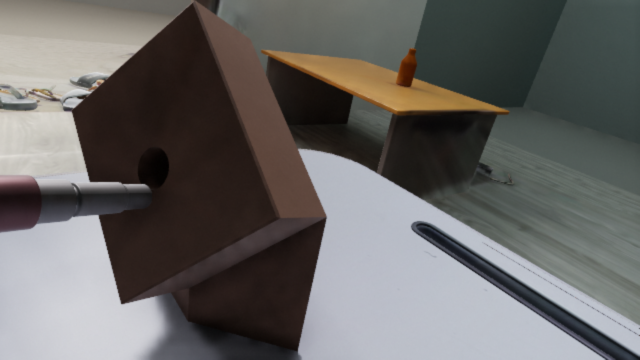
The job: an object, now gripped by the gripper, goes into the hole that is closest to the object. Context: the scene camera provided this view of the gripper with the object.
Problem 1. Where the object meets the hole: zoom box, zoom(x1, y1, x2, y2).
zoom(40, 110, 240, 310)
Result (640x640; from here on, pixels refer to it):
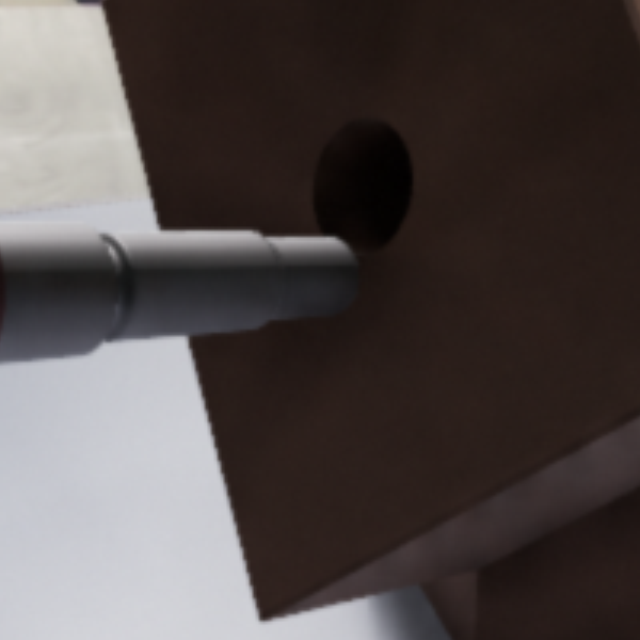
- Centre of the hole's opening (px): x=361, y=186
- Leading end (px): x=339, y=275
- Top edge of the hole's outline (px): x=369, y=117
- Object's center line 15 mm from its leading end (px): x=193, y=283
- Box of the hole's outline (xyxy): [312, 117, 412, 256]
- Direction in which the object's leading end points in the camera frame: [0.48, -0.01, 0.88]
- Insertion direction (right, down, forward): [0.43, 0.08, 0.90]
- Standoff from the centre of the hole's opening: 3 mm
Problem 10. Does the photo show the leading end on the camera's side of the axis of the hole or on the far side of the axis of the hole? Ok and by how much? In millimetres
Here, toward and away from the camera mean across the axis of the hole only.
2 mm to the camera's side
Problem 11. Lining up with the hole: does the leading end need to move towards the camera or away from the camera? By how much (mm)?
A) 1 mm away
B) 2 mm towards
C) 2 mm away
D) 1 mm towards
C
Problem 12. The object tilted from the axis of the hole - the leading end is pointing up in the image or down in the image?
Up
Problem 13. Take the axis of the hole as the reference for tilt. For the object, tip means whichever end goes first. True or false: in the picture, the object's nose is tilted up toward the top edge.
True
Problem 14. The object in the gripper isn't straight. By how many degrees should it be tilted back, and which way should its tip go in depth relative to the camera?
3°, tip away from the camera
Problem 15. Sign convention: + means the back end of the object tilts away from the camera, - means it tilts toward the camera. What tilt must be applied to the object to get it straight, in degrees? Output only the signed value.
-3
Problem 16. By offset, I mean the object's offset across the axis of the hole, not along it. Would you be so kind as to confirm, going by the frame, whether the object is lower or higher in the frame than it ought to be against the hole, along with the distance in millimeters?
Lower, 9 mm
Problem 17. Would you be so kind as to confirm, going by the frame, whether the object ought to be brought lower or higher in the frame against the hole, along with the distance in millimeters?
Higher, 9 mm
